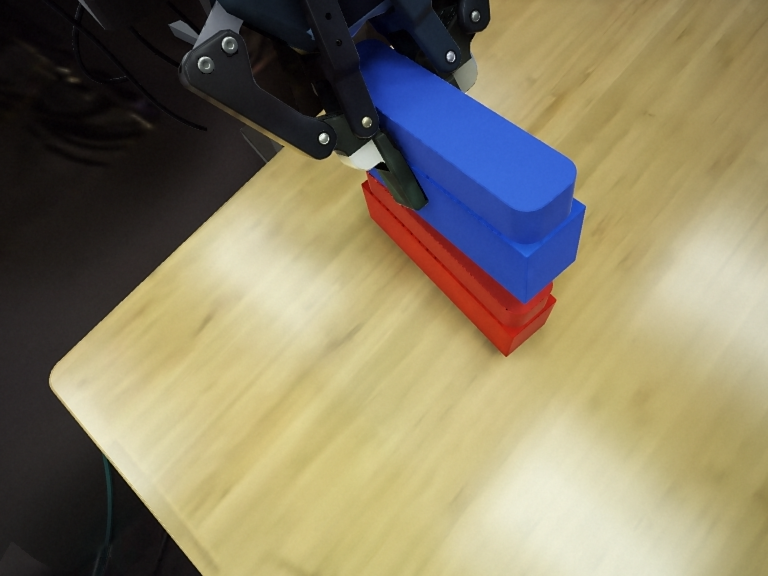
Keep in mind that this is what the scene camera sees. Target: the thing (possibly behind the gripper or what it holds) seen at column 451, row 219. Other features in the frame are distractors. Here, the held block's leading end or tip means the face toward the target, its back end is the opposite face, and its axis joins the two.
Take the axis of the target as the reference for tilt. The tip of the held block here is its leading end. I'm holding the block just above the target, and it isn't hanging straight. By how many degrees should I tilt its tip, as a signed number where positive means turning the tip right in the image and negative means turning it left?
-5.4°
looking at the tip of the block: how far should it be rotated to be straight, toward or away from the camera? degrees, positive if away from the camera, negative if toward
+6.3°
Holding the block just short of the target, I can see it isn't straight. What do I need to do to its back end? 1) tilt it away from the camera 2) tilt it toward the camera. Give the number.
2
